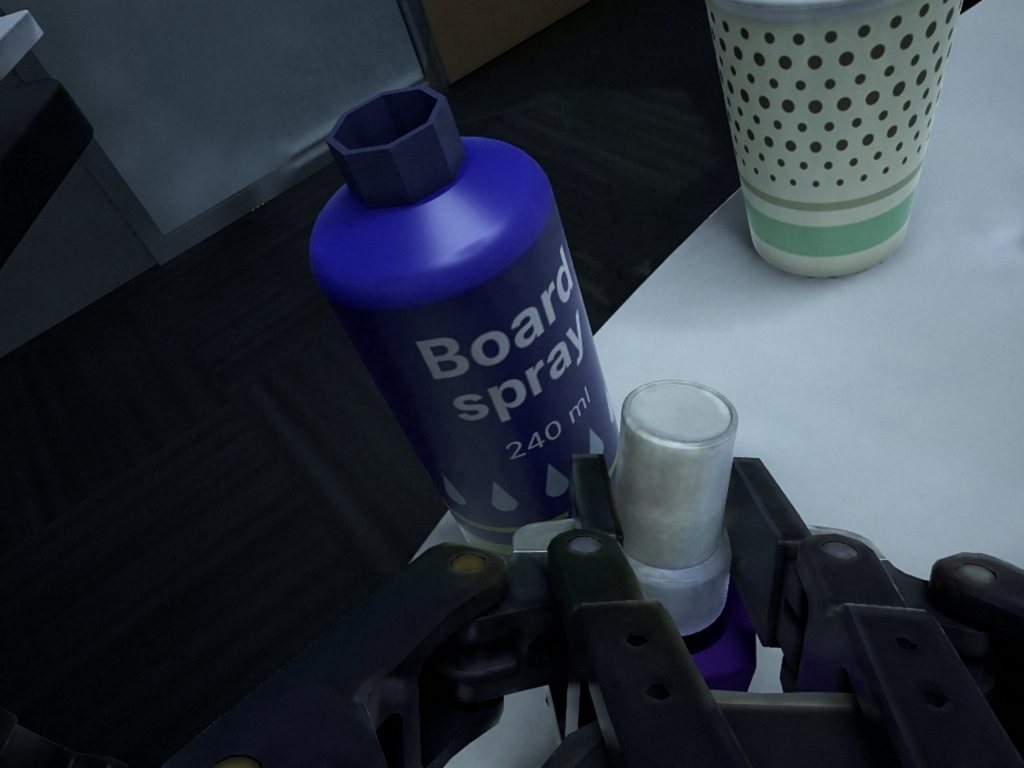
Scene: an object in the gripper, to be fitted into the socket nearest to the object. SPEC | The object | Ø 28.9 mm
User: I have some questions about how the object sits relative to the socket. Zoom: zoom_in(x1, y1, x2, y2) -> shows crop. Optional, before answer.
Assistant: zoom_in(480, 370, 870, 760)
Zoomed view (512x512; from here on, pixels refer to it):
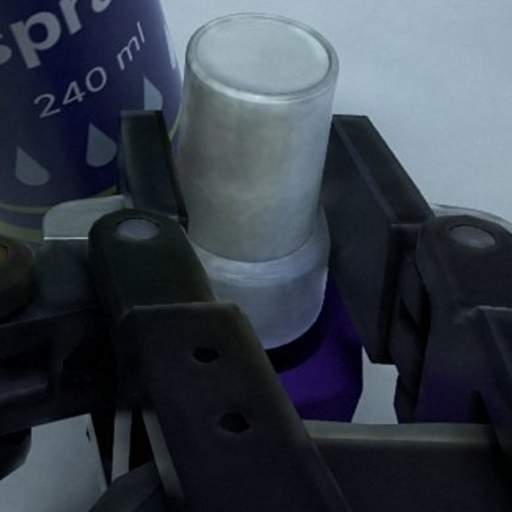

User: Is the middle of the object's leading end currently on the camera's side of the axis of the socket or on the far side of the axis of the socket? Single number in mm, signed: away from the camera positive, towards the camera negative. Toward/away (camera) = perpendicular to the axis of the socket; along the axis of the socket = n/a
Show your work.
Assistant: Leading end at [233, 281], socket at [235, 298]
Gap along the axis ≈ 2.1 mm
Pushed straight in, it lands at [231, 290]
Its miss has a component of 6.6 px away from the camera
Scale that way ≈ 4.56 px/mm
Offset = 6.6 / 4.56 = 1.4 mm
=> 1.4

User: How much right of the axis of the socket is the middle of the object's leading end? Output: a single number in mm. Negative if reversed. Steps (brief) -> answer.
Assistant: Leading end at [233, 281], socket at [235, 298]
Gap along the axis ≈ 2.1 mm
Pushed straight in, it lands at [231, 290]
Its miss has a component of 5.9 px left
Scale that way ≈ 6.18 px/mm
Offset = 5.9 / 6.18 = 1.0 mm
=> -1.0

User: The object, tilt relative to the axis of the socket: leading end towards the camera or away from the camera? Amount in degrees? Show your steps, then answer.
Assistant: If it were straight, the object would be seen about 43° from end-on
It's seen about 43° from end-on
Its back end leans 43 - 43 = 0°
=> 0°

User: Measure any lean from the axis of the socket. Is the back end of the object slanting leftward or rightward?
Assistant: It slants leftward.

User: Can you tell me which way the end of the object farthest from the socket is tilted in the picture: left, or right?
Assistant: Left

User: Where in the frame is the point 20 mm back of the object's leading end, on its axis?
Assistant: [245, 193]

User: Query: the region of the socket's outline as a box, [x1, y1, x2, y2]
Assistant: [144, 231, 328, 375]

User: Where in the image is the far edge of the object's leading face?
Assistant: [247, 221]

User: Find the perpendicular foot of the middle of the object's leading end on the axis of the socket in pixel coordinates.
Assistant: [237, 289]
